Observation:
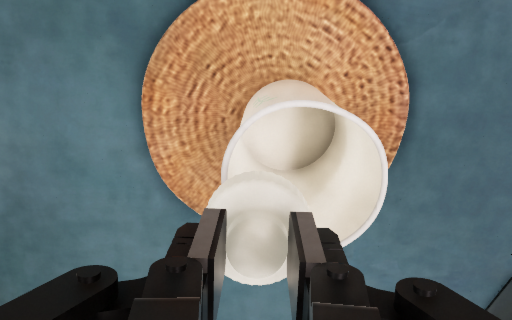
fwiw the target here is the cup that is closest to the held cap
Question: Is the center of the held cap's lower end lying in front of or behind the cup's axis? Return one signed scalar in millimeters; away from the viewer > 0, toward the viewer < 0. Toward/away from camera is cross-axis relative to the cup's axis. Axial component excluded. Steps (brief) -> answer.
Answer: Leading end at [257, 222], cup at [304, 183]
Gap along the axis ≈ 34.7 mm
Pushed straight in, it lands at [253, 183]
Its miss has a component of 10.6 px toward the viewer
Scale that way ≈ 2.12 px/mm
Offset = 10.6 / 2.12 = 5.0 mm
Answer: -5.0
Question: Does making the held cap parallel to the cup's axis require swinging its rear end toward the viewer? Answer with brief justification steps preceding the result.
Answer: Leading end at [257, 222]
30 mm back along its center line: [256, 252]
If it were straight, that would be at [262, 269]
The difference has a component of 16.9 px toward the viewer
At about 2.8 px/mm, that's 16.9 / 2.8 = 6.0 mm
Its rear end leans asin(6.0 / 30) = 12° that way, so its leading end points away from the viewer
Answer: no
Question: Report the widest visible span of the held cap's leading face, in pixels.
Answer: 107
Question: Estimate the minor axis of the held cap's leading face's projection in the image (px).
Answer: 102
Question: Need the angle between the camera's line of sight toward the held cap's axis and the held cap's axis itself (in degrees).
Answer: 17
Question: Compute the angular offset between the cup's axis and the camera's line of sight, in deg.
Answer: 26
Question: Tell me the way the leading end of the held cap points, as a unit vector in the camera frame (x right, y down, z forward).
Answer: [0.01, -0.18, 0.98]
